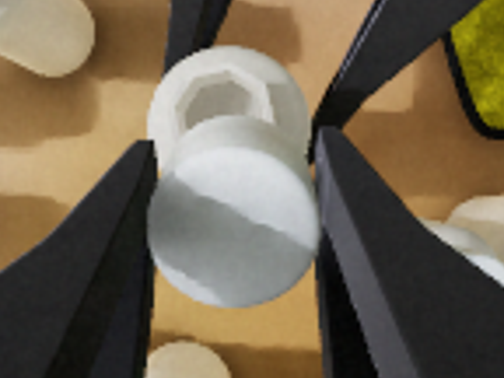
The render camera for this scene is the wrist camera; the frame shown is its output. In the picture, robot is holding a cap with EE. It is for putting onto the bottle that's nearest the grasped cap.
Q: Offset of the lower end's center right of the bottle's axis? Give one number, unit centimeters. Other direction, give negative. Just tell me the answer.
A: 0.33
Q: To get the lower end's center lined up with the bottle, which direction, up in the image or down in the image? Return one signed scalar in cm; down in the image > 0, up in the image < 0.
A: -1.30
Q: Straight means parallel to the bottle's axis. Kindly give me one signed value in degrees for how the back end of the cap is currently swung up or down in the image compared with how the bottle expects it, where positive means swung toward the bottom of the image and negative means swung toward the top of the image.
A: +16°
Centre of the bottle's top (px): (220, 115)
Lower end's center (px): (236, 186)
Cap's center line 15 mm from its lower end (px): (234, 215)
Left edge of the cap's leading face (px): (161, 185)
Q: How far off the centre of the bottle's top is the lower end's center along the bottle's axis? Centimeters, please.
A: Unclear when looking along the axis: probably 0.00 to 1.40 cm. A look from the side would settle it.
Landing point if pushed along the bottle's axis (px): (238, 186)
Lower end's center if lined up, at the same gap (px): (217, 110)
